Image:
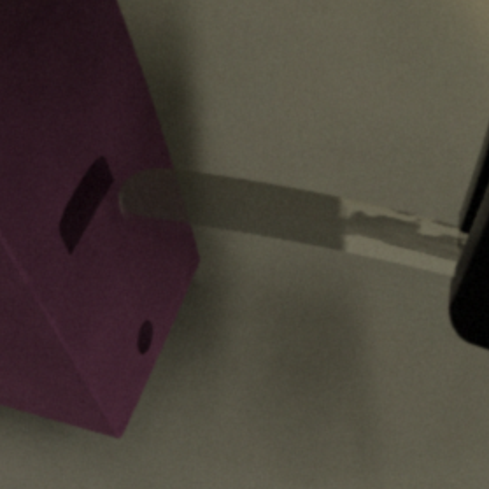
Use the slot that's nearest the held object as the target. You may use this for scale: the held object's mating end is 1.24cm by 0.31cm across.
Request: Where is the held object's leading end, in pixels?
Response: (123, 189)

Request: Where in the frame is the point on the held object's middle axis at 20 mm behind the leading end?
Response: (258, 214)

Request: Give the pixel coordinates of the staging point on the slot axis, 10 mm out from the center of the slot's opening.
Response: (152, 204)

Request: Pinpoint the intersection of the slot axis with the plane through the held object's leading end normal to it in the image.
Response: (101, 201)

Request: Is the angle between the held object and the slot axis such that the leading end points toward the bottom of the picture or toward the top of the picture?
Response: up

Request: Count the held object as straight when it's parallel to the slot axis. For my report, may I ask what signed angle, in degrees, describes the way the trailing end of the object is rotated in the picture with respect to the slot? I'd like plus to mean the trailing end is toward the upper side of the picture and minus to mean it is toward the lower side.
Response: -5°

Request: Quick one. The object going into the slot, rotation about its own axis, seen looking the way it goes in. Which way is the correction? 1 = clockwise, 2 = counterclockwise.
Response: 2

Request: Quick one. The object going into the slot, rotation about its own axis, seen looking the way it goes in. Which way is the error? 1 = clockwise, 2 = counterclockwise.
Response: 1

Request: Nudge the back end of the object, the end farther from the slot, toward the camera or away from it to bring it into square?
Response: Toward the camera

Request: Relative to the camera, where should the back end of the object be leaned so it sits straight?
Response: Toward the camera

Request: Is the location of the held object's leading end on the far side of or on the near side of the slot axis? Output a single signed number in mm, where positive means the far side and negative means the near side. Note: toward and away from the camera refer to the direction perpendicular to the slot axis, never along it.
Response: +6.2

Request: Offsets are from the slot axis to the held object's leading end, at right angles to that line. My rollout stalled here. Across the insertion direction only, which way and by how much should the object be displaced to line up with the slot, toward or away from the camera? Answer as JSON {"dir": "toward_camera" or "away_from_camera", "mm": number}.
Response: {"dir": "toward_camera", "mm": 6.2}
